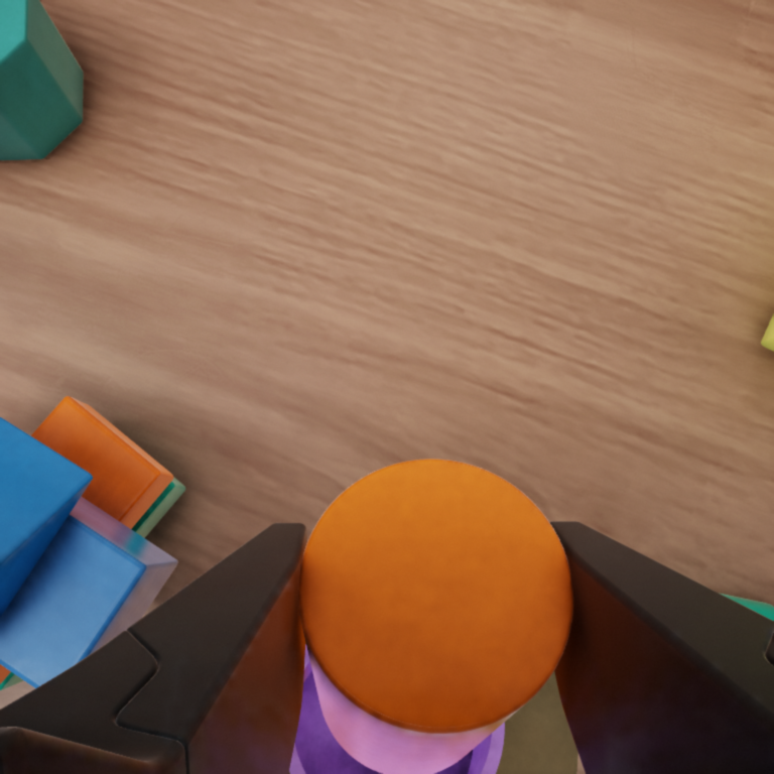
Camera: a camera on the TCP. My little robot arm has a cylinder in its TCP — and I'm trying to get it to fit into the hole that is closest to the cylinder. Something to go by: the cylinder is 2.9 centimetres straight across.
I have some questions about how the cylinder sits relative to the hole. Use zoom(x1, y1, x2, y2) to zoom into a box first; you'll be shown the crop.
zoom(200, 334, 640, 774)
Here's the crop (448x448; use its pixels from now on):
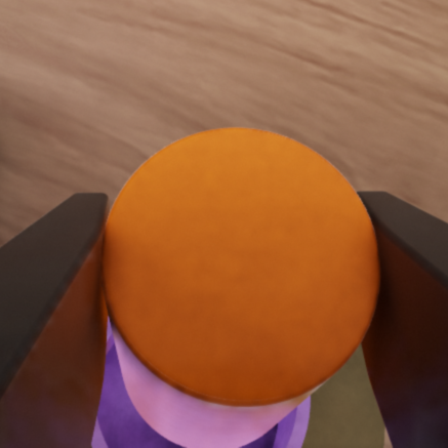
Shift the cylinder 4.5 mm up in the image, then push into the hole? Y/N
No. That move goes the wrong way. Swing the cylinder's tail end 5° right and 3° up in the image, pivoting on its leading end. Move the cylinder 4.5 mm down in the image. Then slide it straight in.
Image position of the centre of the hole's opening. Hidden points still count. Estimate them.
(197,389)
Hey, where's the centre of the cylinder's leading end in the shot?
(210,354)
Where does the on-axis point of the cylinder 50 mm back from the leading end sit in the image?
(234,278)
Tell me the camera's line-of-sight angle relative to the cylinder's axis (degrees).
10°
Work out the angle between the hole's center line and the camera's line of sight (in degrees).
13°
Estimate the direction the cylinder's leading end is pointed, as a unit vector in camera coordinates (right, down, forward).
[-0.03, 0.46, 0.89]
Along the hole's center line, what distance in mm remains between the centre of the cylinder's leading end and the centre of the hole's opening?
Can't tell exactly when looking along the axis: roughly 0 to 12 mm. A look from the side would help.
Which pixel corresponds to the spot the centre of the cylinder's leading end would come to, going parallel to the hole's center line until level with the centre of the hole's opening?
(205,361)
